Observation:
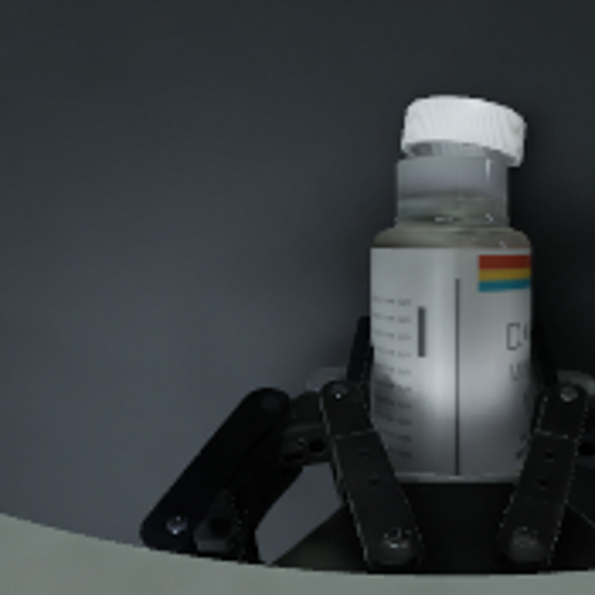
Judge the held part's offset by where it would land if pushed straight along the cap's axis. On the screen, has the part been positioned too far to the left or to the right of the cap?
It has been positioned too far to the left.
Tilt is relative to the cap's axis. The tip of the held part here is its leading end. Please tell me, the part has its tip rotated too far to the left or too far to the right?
Too far to the left.
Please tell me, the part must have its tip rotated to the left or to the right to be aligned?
To the right.
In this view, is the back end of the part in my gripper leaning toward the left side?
No
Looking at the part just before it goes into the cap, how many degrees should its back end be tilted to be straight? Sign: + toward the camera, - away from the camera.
+5°
